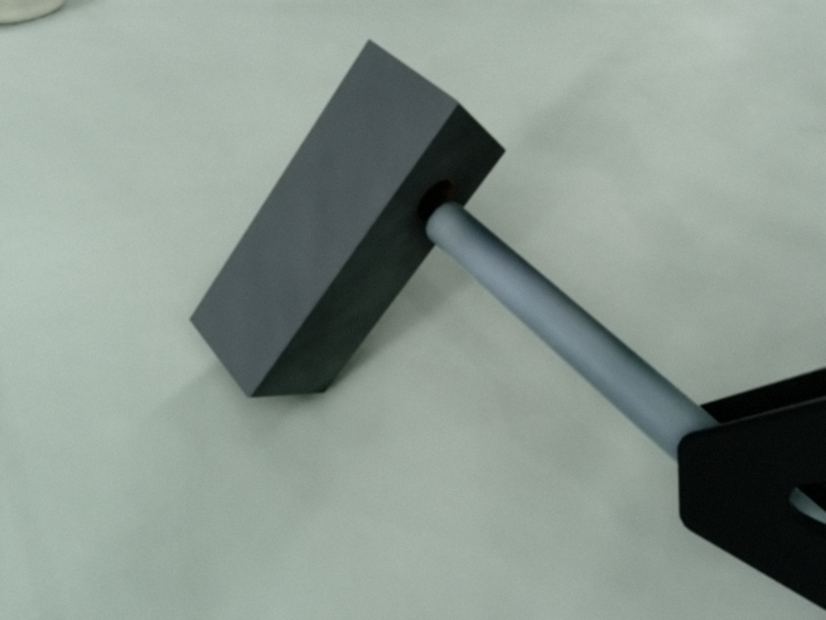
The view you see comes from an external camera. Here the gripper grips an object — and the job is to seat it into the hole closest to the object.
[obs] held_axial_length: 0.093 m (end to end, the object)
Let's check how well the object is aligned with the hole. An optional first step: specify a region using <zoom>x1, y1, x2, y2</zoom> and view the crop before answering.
<zoom>390, 120, 570, 300</zoom>
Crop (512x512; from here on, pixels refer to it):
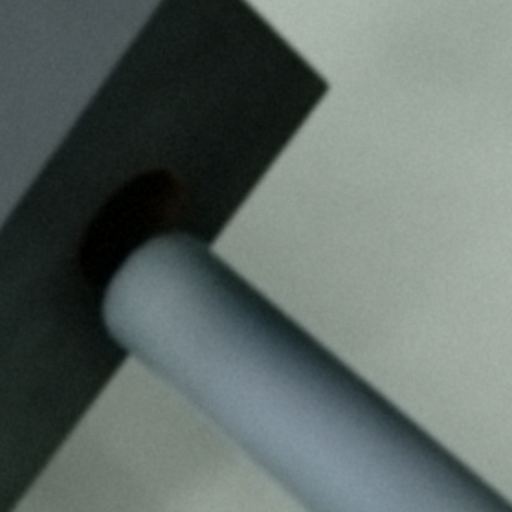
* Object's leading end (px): [143, 276]
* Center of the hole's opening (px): [130, 230]
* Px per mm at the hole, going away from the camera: 6.7
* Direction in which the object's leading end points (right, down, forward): [-0.63, -0.64, 0.43]
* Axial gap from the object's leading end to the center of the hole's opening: 2.8 mm
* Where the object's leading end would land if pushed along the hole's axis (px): [119, 256]
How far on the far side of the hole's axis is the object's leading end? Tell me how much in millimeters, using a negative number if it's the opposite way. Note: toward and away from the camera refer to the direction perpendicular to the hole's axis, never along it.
1.2
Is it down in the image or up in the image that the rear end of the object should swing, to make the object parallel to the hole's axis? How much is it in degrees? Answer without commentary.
Up, 0.9°
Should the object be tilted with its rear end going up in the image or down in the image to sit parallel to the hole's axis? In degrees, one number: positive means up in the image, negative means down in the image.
0.9
